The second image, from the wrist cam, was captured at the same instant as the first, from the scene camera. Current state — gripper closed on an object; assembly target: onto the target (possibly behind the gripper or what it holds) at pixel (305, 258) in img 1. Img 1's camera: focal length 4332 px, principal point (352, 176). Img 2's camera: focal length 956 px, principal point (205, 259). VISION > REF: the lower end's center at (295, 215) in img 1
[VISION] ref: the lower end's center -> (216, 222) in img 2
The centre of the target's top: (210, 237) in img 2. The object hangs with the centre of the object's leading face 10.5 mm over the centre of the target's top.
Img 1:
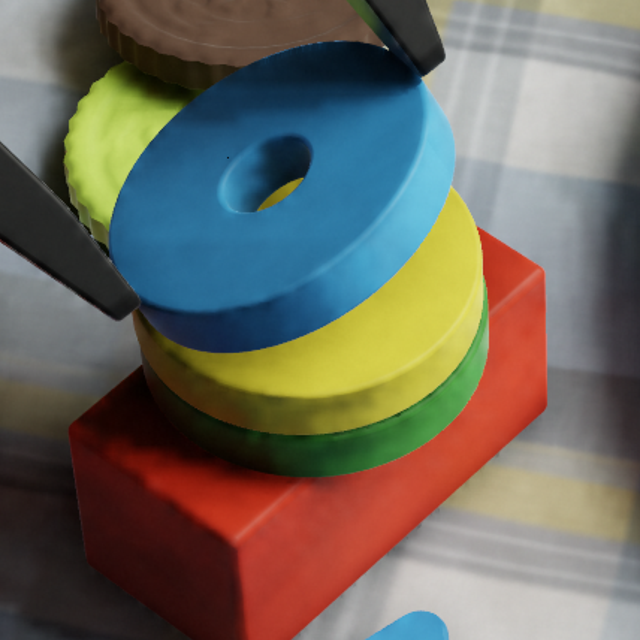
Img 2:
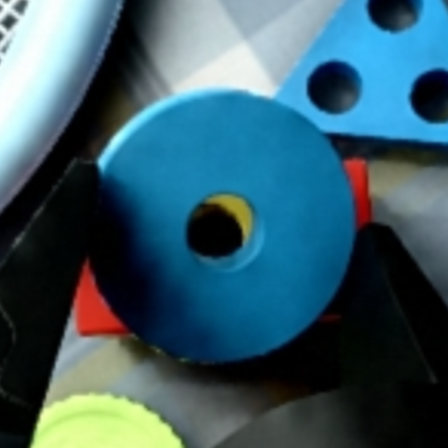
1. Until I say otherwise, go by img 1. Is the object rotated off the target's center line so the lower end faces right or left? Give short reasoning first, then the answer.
Lower end at (295, 215)
10 mm back along its center line: (256, 161)
If it were straight, that would be at (291, 159)
The difference has a component of 34.5 px left
At about 8.33 px/mm, that's 34.5 / 8.33 = 4.1 mm
Its back end leans asin(4.1 / 10) = 24° that way, so its lower end points right
Final answer: Right
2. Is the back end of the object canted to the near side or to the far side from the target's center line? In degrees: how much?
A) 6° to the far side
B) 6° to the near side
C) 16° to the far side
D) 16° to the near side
A
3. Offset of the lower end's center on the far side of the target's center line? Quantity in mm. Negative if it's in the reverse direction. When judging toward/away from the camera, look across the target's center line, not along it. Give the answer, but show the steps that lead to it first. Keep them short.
Lower end at (295, 215), target at (305, 258)
Gap along the axis ≈ 10.5 mm
Pushed straight on, it lands at (300, 272)
Its miss has a component of 13.0 px to the near side
Scale that way ≈ 6.06 px/mm
Offset = 13.0 / 6.06 = 2.1 mm
Final answer: -2.1
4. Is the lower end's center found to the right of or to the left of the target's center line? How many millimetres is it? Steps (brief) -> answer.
Lower end at (295, 215), target at (305, 258)
Gap along the axis ≈ 10.5 mm
Pushed straight on, it lands at (300, 272)
Its miss has a component of 6.0 px left
Scale that way ≈ 8.09 px/mm
Offset = 6.0 / 8.09 = 0.7 mm
Final answer: Left, 0.7 mm
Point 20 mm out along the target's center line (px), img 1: (296, 148)
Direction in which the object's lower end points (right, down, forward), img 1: [0.46, 0.65, 0.60]
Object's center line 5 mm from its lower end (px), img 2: (221, 228)
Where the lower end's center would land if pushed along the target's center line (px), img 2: (221, 230)
